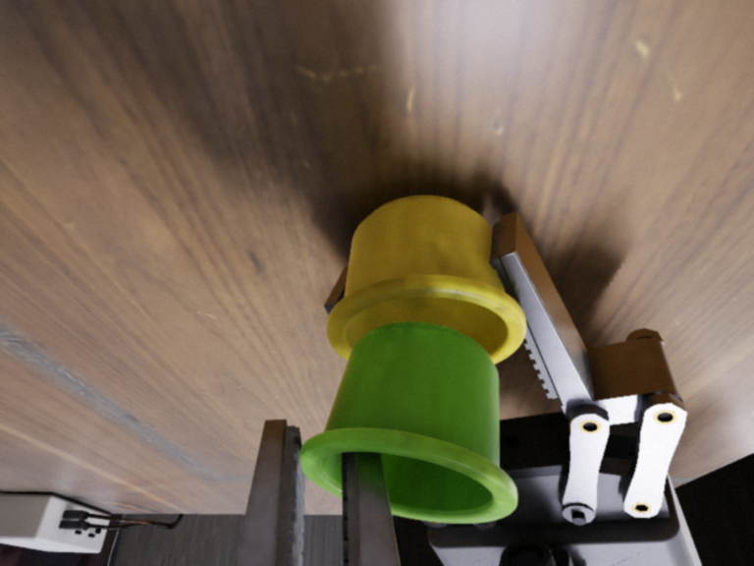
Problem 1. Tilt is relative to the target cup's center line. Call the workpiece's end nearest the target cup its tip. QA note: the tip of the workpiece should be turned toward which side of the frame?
Left

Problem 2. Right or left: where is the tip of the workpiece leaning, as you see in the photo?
right

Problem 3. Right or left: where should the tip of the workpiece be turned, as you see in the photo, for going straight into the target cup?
left

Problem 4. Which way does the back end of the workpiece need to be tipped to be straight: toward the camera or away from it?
The back end needs to be tipped away from the camera.

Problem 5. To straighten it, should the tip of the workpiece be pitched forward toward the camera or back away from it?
The tip should be pitched forward toward the camera.

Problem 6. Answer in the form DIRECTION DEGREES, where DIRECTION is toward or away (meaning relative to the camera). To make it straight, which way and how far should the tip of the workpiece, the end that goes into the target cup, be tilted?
toward 6
